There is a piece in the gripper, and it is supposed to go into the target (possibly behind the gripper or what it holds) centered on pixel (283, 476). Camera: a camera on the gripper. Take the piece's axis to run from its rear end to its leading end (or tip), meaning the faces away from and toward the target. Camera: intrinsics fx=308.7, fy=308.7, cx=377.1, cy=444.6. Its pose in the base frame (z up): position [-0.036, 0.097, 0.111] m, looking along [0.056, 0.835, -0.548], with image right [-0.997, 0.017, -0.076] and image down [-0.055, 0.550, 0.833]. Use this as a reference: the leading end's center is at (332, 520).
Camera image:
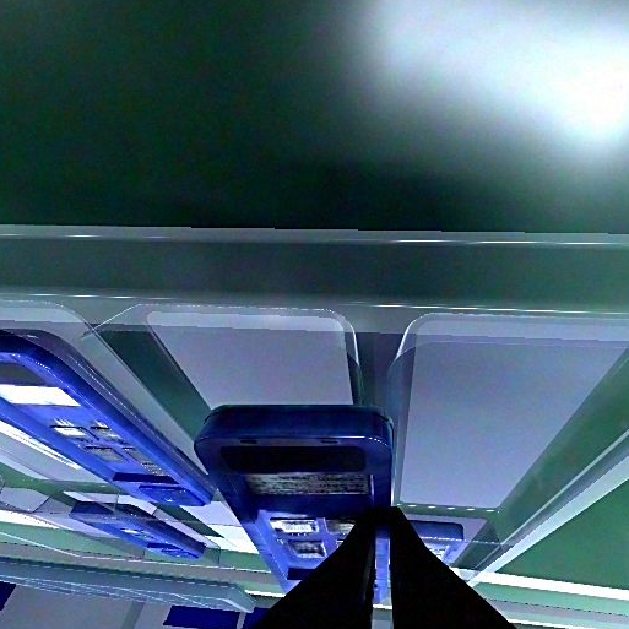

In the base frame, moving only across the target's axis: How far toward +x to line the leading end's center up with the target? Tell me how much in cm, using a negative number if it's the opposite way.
2.63
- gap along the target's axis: 1.94 cm
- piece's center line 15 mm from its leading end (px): (327, 553)
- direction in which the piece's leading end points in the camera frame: [0.01, -0.72, 0.70]
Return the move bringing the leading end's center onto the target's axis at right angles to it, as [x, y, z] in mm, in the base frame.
[26.3, 0.1, 0.0]
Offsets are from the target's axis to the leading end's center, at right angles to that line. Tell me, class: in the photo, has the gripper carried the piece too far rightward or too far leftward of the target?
It has carried it too far rightward.
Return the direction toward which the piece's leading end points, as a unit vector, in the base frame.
[0.07, 0.19, -0.98]
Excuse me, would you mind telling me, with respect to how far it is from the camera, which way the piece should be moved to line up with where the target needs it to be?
Farther from the camera
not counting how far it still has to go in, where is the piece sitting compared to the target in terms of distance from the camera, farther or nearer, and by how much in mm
nearer, 7.7 mm
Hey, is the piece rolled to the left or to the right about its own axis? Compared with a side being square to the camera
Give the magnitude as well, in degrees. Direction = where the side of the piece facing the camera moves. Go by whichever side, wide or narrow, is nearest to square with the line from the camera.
left, 10 deg
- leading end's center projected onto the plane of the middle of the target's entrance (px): (338, 479)
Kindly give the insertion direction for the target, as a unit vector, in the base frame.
[0.00, 0.00, -1.00]
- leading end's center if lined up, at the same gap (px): (272, 516)
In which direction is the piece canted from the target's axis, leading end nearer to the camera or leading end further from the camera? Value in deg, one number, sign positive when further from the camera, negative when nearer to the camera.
11
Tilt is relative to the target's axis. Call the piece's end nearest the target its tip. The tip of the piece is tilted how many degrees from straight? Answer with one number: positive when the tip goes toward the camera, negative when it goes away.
-11°
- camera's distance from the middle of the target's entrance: 15.3 cm
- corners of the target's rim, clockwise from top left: (50, 329), (360, 340), (375, 534), (255, 526)
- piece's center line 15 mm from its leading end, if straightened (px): (326, 555)
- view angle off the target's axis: 65 deg
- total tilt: 12 deg
